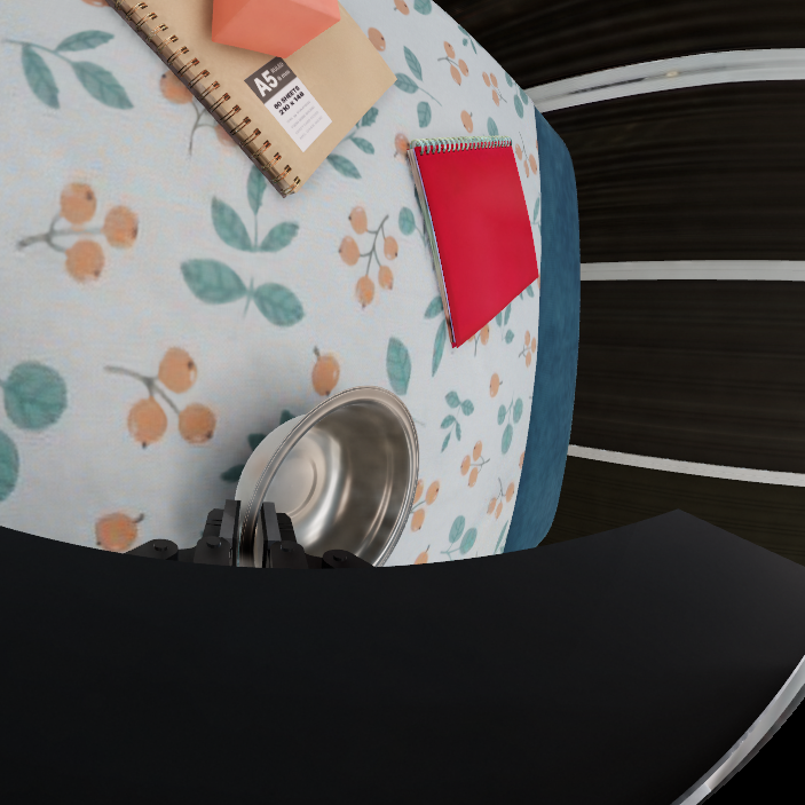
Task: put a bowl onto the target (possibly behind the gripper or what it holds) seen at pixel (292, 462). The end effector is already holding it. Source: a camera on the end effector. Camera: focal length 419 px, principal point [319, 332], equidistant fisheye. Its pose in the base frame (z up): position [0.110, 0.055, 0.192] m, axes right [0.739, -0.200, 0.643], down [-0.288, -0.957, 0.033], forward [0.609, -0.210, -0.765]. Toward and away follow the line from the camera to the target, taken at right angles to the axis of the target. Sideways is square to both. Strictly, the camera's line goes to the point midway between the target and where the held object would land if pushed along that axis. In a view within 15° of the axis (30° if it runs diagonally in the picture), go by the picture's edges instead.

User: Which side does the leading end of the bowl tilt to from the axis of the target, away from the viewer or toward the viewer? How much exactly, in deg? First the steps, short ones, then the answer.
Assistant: Leading end at [289, 485]
30 mm back along its center line: [326, 503]
If it were straight, that would be at [323, 502]
The difference has a component of 4.1 px away from the viewer
At about 1.3 px/mm, that's 4.1 / 1.3 = 3.2 mm
Its tail end leans asin(3.2 / 30) = 6° that way, so its leading end points toward the viewer
=> Toward, 6°
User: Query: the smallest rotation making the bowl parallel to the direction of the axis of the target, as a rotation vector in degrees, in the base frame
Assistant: [-4, -4, 0]
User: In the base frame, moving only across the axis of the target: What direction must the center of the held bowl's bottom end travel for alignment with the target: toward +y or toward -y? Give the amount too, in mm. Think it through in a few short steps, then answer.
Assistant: Move toward the bottom of the picture ≈ -12.7 mm, along [-0.76, -0.65, 0.00]
Move away from the viewer ≈ 0.0 mm, along [0.65, -0.76, 0.00]
y: -12.7 × -0.65 + 0.0 × -0.76 = 8.3 mm
=> +y, 8.3 mm
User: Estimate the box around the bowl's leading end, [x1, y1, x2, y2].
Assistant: [238, 426, 331, 540]
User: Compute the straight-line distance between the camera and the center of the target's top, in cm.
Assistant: 24.9 cm
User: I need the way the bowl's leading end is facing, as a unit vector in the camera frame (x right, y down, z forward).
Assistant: [-0.71, -0.08, 0.70]
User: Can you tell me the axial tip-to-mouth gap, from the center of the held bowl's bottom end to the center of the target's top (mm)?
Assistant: 6.5 mm
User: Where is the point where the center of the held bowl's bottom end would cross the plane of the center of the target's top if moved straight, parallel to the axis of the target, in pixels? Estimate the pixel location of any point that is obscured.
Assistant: [282, 481]
